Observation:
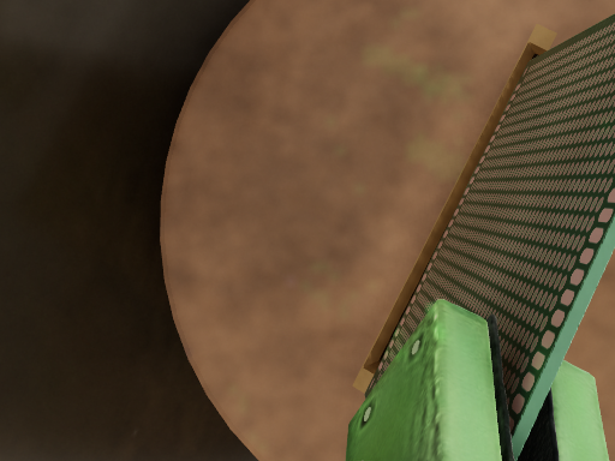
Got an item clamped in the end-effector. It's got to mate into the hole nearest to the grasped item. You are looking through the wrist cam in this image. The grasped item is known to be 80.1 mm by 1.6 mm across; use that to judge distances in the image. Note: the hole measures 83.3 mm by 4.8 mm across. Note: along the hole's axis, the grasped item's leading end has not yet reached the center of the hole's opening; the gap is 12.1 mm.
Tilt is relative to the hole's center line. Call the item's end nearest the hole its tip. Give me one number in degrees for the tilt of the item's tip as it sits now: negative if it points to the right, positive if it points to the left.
+17.4°
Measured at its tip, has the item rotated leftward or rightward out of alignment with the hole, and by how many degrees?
Leftward, 17.4°
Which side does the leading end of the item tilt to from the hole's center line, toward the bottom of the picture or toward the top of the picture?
Up
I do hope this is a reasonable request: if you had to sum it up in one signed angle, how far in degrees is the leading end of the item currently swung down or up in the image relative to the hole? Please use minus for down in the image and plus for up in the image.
+3.3°
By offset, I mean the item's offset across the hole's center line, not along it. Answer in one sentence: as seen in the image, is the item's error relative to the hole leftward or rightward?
Its error is rightward.
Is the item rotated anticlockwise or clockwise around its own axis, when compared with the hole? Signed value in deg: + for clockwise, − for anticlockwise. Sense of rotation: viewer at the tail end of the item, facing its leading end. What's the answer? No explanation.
-0.8
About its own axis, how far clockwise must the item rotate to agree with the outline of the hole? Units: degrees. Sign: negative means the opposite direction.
0.8
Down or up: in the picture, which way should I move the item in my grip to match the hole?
up
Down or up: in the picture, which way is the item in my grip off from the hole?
down
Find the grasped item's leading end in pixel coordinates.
(452, 224)
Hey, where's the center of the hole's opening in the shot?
(456, 207)
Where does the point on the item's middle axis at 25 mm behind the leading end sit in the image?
(469, 228)
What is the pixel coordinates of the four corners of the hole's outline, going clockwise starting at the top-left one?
(528, 41), (547, 50), (381, 378), (362, 367)
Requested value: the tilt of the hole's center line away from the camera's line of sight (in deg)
9.6
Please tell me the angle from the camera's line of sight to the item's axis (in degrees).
8.0
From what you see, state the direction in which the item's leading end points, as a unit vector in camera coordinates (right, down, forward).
[-0.11, 0.15, 0.98]
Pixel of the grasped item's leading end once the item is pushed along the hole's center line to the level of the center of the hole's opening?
(460, 225)
